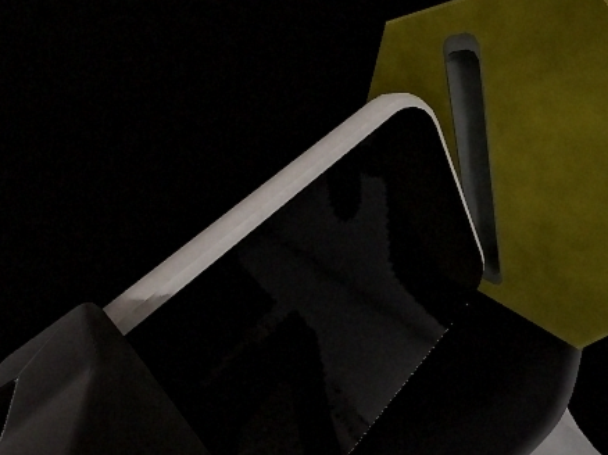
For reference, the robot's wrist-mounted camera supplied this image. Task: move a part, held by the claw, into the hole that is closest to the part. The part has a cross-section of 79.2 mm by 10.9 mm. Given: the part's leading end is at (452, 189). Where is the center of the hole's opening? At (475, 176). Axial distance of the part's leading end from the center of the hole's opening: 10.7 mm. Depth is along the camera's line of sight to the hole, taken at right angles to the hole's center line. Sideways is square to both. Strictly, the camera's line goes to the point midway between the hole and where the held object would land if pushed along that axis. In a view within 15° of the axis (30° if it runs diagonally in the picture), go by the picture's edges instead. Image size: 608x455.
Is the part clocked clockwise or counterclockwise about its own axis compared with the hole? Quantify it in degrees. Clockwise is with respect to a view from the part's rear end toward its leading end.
clockwise, 1°
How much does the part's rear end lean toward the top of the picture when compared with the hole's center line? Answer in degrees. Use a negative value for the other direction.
-13
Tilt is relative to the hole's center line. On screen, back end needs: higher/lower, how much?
Higher, 13°
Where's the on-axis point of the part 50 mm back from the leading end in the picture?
(339, 306)
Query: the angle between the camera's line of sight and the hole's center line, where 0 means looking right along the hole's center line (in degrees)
47°
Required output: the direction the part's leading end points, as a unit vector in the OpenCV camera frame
[0.72, -0.61, 0.33]
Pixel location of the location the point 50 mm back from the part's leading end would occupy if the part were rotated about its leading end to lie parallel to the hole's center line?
(316, 269)
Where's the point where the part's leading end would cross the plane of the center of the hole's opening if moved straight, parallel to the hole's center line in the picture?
(475, 175)
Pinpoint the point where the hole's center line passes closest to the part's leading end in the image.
(452, 189)
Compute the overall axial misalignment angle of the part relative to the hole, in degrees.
14°
